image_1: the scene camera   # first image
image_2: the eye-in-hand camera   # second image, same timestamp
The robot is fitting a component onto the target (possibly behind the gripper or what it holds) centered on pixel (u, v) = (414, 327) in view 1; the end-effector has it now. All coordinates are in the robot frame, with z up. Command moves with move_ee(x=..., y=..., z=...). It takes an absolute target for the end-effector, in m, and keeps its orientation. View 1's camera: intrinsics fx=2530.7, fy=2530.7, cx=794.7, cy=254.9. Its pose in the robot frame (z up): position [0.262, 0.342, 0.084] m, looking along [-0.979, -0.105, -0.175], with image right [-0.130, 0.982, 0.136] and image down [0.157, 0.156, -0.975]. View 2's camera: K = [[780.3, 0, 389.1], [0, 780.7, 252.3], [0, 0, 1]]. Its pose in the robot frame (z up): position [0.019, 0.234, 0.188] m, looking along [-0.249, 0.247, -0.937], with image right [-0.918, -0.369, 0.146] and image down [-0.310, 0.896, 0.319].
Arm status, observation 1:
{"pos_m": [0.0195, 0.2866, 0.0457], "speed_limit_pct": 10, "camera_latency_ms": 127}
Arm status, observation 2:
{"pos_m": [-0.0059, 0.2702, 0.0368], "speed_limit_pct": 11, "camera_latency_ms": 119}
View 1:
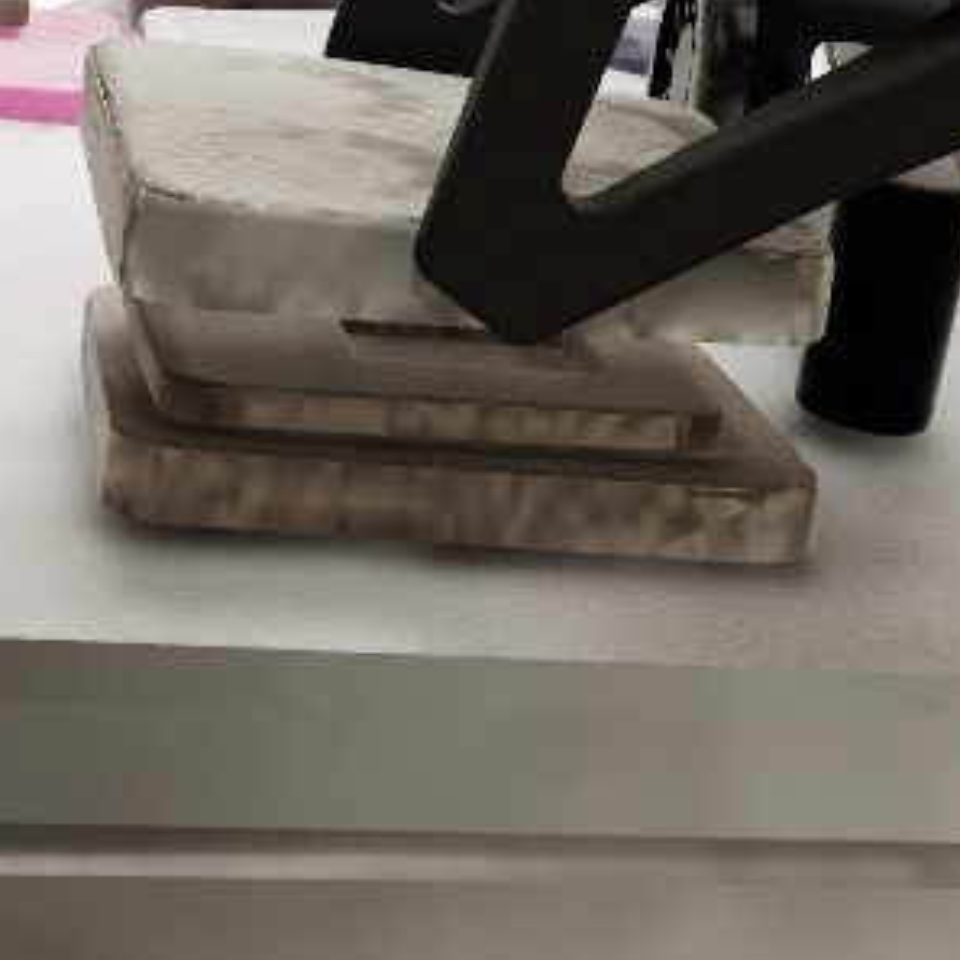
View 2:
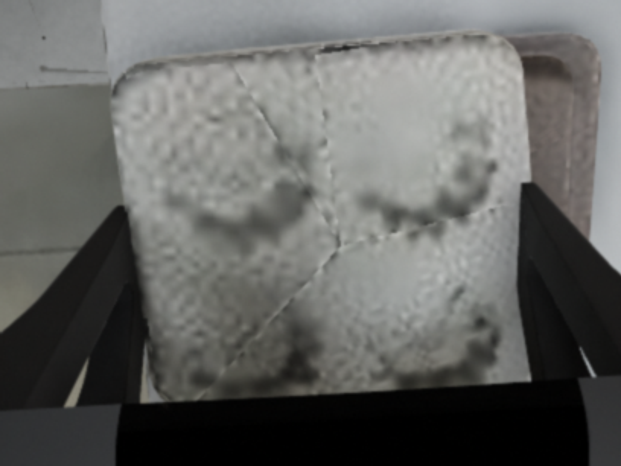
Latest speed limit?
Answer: 11%
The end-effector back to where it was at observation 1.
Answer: move_ee(x=0.0195, y=0.2866, z=0.0457)
